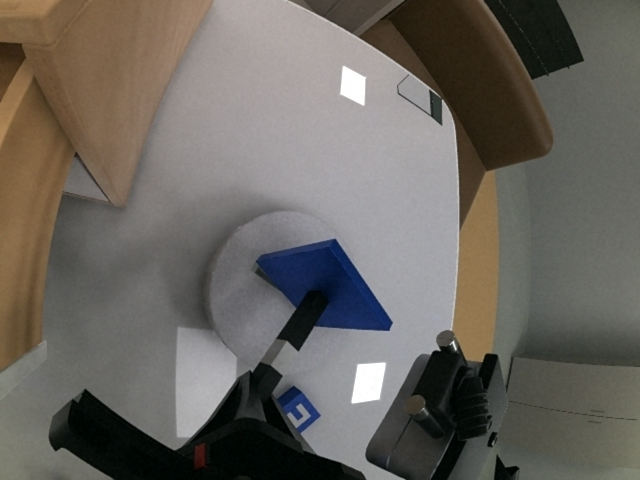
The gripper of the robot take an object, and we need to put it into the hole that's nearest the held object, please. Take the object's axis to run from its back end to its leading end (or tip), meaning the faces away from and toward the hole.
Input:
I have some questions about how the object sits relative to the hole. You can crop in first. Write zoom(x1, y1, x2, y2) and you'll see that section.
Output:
zoom(170, 190, 410, 430)
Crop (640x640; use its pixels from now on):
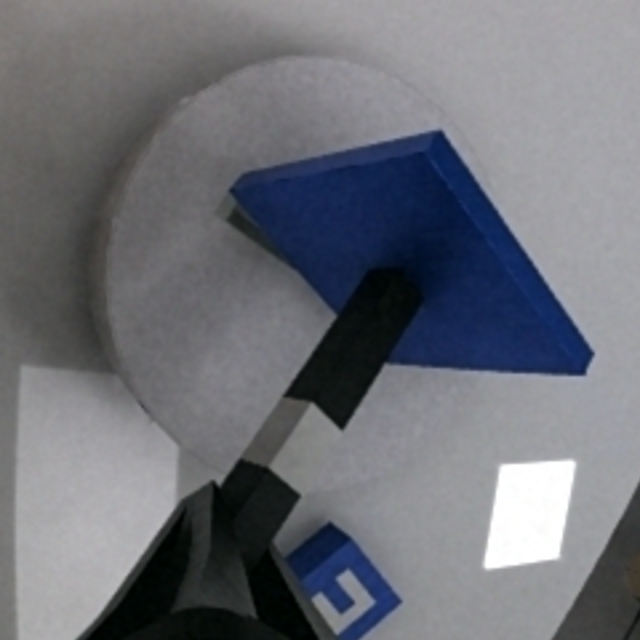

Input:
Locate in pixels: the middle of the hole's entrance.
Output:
[331, 278]

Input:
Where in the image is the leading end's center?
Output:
[315, 275]

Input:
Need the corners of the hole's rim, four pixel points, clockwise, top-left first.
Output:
[242, 195], [424, 326], [412, 349], [225, 220]

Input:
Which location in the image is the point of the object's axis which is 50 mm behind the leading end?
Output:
[438, 270]

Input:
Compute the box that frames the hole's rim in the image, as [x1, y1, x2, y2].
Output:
[225, 195, 424, 349]

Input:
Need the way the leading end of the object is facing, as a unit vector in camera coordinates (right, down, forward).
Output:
[-0.69, 0.16, 0.70]

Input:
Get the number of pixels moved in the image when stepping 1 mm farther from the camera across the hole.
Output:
2.9

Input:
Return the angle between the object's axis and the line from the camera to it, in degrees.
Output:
38°

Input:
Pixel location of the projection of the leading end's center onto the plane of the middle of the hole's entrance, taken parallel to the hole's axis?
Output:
[305, 273]

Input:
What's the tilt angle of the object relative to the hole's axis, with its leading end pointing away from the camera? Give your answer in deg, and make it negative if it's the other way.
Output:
-12

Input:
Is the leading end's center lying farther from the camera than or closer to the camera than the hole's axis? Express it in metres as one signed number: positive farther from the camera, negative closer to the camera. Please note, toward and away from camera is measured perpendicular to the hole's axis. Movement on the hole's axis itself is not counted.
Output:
-0.009

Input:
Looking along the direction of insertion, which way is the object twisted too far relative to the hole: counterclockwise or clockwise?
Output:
clockwise

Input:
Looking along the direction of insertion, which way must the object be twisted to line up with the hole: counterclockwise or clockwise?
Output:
counterclockwise

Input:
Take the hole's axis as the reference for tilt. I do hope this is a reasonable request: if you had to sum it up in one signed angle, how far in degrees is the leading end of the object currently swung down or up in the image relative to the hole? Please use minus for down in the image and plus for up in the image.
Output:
-7°

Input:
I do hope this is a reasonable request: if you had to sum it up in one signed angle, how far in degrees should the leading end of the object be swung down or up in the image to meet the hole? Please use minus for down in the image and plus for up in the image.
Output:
+7°

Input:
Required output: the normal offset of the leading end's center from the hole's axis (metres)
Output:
0.009 m
